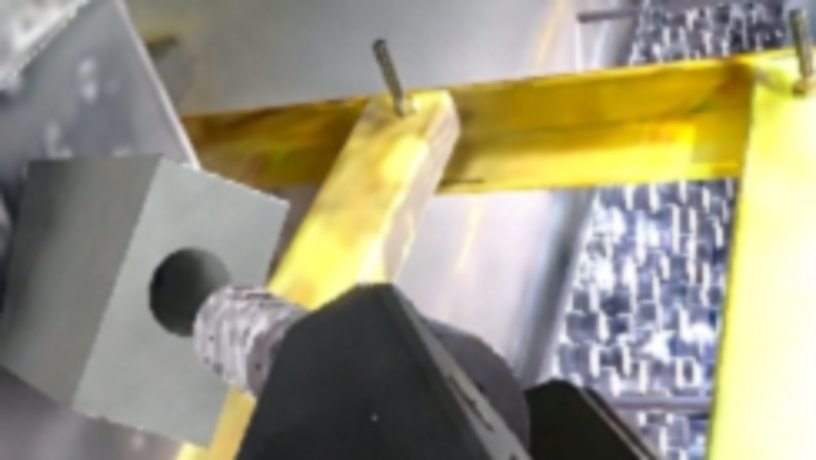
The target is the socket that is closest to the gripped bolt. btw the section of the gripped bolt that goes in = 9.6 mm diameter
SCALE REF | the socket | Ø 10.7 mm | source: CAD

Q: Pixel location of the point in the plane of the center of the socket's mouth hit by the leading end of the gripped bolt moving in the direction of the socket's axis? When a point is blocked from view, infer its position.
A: x=165, y=308
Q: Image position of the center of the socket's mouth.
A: x=190, y=291
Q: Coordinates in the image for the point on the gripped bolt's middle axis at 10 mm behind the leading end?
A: x=268, y=347
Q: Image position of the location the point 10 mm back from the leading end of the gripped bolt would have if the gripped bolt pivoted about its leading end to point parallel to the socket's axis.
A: x=273, y=340
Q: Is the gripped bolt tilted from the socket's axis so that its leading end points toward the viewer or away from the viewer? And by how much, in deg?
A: away, 2°
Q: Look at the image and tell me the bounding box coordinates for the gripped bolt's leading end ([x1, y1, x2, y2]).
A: [190, 282, 278, 375]
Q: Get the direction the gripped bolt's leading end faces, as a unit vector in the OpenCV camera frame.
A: [-0.41, 0.04, 0.91]
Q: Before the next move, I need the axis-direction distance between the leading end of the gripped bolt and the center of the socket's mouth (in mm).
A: 22 mm
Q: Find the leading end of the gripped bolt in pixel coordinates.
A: x=235, y=329
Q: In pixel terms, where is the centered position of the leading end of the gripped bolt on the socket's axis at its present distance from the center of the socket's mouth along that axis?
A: x=263, y=310
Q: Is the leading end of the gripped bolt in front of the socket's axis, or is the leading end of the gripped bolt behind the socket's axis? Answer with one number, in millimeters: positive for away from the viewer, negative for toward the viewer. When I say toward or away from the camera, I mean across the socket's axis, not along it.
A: -3
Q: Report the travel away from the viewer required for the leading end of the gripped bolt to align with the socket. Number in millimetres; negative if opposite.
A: +3
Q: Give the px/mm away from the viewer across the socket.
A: 7.7
